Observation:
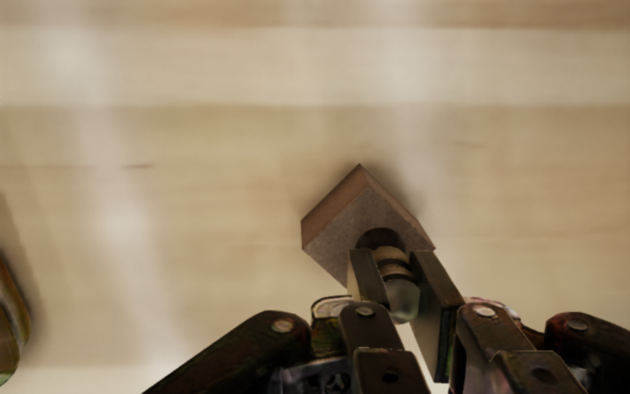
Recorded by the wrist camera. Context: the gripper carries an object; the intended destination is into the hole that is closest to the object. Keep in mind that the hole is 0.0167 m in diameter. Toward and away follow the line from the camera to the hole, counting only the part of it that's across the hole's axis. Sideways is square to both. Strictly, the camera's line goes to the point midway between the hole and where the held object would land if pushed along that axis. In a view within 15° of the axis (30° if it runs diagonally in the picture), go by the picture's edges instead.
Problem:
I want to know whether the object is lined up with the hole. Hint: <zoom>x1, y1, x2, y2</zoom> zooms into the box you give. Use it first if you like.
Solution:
<zoom>320, 210, 440, 330</zoom>
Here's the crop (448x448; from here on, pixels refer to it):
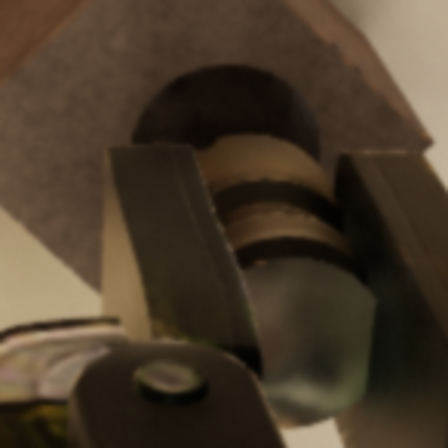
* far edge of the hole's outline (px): (256, 235)
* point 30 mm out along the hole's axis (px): (286, 311)
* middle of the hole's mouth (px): (225, 154)
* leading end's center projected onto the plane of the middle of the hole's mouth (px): (228, 175)
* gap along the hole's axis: 7.6 mm
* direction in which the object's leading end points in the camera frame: [-0.03, -0.32, 0.95]
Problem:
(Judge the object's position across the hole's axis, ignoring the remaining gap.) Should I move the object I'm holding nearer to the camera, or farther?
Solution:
I should move it nearer.
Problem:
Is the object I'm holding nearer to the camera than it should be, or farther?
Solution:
It's farther than it should be.
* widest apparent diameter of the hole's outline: 192 px
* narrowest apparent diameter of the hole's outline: 175 px
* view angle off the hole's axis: 24.3°
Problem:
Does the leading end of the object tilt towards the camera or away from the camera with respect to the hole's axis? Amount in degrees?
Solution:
1.5° towards
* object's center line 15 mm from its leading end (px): (271, 297)
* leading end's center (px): (241, 211)
